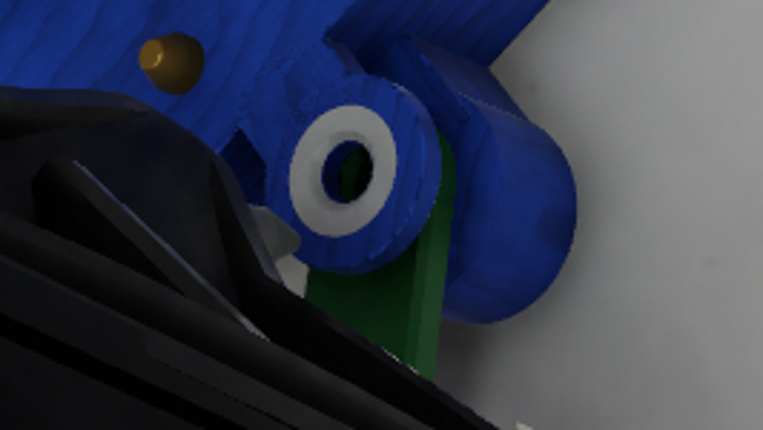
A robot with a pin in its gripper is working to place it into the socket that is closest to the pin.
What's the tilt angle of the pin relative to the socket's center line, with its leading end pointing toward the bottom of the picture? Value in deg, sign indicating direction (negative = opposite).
-4.6
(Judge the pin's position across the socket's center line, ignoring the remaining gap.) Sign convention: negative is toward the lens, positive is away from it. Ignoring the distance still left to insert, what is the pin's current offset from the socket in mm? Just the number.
-2.4
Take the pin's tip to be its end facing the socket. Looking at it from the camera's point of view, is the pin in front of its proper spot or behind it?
front
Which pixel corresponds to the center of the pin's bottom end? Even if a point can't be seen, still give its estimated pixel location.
[293, 242]
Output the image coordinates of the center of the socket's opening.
[341, 170]
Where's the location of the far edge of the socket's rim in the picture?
[315, 162]
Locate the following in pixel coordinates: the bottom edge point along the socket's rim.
[331, 205]
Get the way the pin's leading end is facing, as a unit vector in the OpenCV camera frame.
[0.51, 0.19, 0.84]
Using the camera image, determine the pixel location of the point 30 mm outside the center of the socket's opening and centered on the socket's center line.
[174, 115]
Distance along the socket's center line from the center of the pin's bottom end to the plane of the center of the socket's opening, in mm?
7.6 mm
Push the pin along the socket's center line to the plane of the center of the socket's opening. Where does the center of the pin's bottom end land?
[332, 253]
